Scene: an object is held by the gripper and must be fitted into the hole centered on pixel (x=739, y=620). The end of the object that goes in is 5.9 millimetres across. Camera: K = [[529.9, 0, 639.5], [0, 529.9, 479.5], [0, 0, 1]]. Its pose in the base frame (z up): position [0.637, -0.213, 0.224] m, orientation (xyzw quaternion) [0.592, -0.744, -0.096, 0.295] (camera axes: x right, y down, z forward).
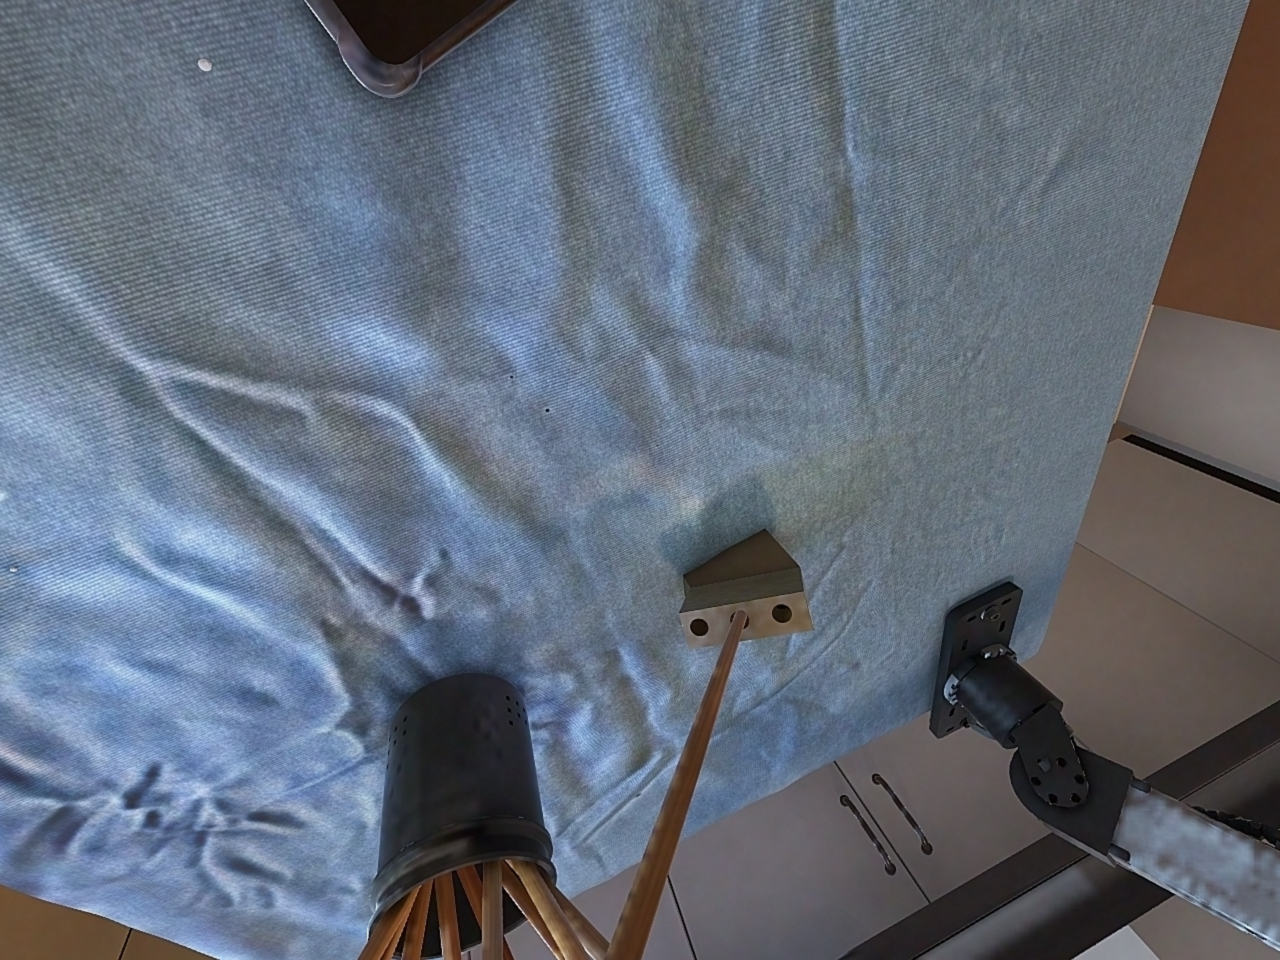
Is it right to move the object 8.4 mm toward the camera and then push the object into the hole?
Not yet. That move goes the wrong way. Swing the object's tail end 4.6° right and 7.4° toward the camera, pivoting on its leading end. Move the object 8.4 mm away from the camera. Then slide it straight in.

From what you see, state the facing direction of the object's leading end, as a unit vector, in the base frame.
[-0.34, -0.57, -0.74]

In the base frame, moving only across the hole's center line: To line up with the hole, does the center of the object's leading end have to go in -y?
no

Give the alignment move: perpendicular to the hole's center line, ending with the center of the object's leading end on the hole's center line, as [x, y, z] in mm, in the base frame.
[-7.4, 3.3, 2.4]

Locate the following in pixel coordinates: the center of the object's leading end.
[741, 614]

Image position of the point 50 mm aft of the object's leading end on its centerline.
[720, 674]

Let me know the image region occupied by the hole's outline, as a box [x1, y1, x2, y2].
[730, 611, 749, 629]

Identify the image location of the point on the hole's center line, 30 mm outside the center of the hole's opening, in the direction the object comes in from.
[735, 646]

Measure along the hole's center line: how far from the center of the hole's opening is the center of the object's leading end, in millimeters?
11.8 mm

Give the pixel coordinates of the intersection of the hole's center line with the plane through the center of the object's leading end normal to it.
[738, 630]

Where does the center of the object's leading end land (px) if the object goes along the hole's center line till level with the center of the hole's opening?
[742, 605]
